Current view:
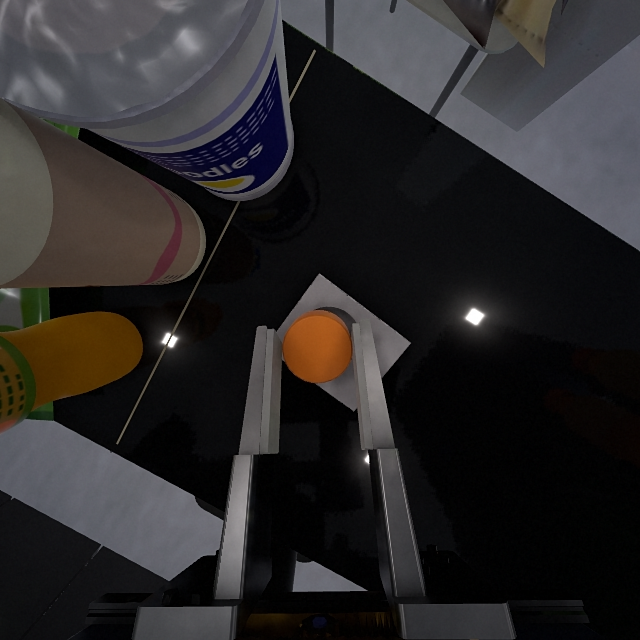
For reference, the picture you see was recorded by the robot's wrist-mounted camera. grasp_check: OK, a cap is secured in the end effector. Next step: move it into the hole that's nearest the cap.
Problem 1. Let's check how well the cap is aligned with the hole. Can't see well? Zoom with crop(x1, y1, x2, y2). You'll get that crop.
crop(250, 270, 400, 420)
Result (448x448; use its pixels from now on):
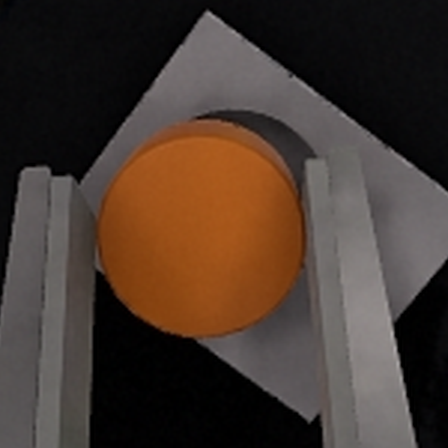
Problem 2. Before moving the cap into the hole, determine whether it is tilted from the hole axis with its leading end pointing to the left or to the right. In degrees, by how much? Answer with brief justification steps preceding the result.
Leading end at (205, 212)
10 mm back along its center line: (202, 226)
If it were straight, that would be at (202, 226)
The difference has a component of 0.2 px to the right
At about 6.25 px/mm, that's 0.2 / 6.25 = 0.0 mm
Its rear end leans asin(0.0 / 10) = 0° that way
Final answer: 0 degrees
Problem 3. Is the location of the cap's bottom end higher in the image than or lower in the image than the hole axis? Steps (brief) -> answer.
Leading end at (205, 212), hole at (233, 204)
Gap along the axis ≈ 12.8 mm
Pushed straight in, it lands at (208, 196)
Its miss has a component of 7.7 px toward the top of the picture
Scale that way ≈ 5.19 px/mm
Offset = 7.7 / 5.19 = 1.5 mm
Final answer: higher
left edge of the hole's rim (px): (138, 204)
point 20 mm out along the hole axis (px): (232, 231)
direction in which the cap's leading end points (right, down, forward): [0.04, -0.15, 0.99]
